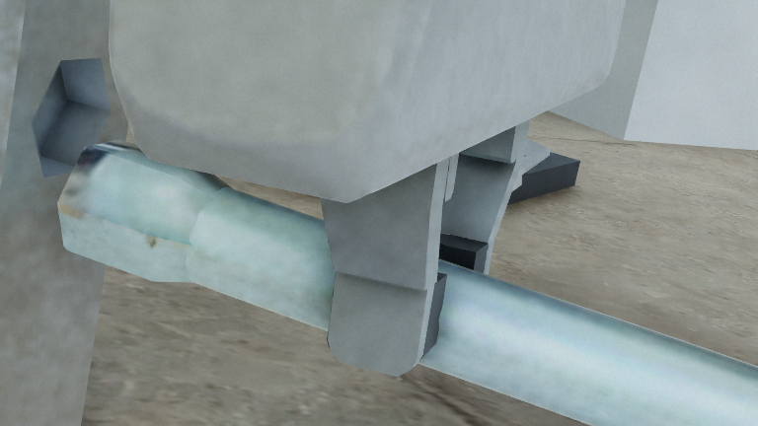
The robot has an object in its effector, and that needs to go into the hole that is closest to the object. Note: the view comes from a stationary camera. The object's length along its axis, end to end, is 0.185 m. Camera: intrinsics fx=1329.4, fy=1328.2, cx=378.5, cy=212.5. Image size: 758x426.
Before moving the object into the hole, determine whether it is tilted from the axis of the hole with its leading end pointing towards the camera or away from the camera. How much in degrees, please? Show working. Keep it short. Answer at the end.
Leading end at (89, 192)
50 mm back along its center line: (294, 265)
If it were straight, that would be at (290, 256)
The difference has a component of 6.6 px away from the camera
At about 1.85 px/mm, that's 6.6 / 1.85 = 3.6 mm
Its back end leans asin(3.6 / 50) = 4° that way, so its leading end points towards the camera
Answer: Towards, 4 degrees

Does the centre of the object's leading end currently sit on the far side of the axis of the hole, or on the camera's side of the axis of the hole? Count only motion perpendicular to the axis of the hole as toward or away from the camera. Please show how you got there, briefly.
Leading end at (89, 192), hole at (72, 116)
Gap along the axis ≈ 15.7 mm
Pushed straight in, it lands at (30, 173)
Its miss has a component of 23.2 px towards the camera
Scale that way ≈ 2.52 px/mm
Offset = 23.2 / 2.52 = 9.2 mm
Answer: Camera's side

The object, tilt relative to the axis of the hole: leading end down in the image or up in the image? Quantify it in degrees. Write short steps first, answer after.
Leading end at (89, 192)
50 mm back along its center line: (294, 265)
If it were straight, that would be at (290, 256)
The difference has a component of 7.5 px down in the image
At about 4.82 px/mm, that's 7.5 / 4.82 = 1.6 mm
Its back end leans asin(1.6 / 50) = 2° that way, so its leading end points up in the image
Answer: Up, 2 degrees
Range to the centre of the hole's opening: 31.4 cm
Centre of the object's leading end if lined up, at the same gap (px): (130, 134)
